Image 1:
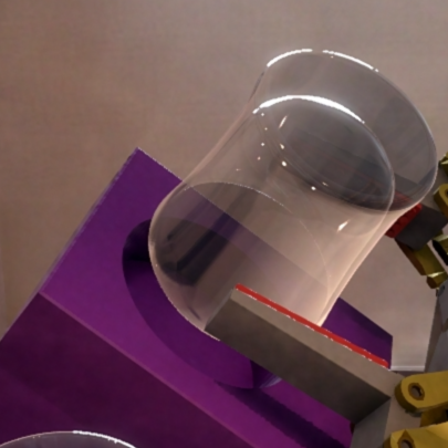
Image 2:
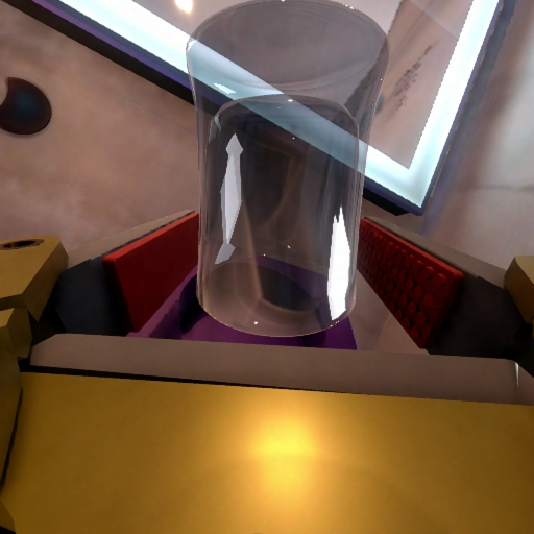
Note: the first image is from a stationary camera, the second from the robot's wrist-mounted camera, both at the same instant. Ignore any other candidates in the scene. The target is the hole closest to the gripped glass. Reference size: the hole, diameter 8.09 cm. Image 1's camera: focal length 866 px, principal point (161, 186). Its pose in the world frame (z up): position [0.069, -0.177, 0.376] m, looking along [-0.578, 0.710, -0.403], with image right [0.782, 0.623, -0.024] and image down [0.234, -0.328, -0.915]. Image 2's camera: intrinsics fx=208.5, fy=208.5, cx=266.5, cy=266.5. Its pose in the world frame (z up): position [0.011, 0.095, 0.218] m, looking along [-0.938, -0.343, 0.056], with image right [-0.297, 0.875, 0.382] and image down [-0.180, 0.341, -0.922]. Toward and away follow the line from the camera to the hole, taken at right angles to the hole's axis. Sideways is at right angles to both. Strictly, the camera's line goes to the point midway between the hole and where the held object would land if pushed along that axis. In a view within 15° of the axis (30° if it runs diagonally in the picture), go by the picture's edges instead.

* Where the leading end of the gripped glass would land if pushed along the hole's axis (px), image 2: (264, 308)
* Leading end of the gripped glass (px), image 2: (275, 282)
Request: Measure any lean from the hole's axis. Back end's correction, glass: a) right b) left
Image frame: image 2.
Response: a
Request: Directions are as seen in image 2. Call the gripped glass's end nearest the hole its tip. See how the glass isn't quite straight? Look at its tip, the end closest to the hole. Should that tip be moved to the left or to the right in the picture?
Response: Left
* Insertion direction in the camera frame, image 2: [-0.29, 0.78, 0.55]
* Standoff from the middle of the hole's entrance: 19.2 mm
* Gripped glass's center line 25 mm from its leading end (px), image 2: (277, 234)
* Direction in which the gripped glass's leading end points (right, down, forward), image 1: [-0.33, 0.58, 0.75]
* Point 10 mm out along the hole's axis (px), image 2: (262, 294)
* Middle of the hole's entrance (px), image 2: (257, 307)
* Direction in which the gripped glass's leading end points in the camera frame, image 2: [-0.03, 0.90, 0.43]
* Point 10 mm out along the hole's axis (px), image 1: (226, 281)
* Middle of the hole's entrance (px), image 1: (212, 297)
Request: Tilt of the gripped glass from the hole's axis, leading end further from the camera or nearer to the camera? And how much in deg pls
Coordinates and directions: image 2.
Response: 6° nearer
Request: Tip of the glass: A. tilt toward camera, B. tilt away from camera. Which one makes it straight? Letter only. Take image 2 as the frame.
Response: B
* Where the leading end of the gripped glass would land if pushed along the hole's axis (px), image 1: (213, 290)
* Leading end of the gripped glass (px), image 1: (241, 260)
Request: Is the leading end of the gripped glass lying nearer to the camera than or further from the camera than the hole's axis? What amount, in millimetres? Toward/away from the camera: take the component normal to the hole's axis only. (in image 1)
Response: 3.7 mm further
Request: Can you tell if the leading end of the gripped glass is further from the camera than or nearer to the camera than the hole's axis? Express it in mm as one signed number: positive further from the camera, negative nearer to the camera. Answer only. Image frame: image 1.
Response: 3.7
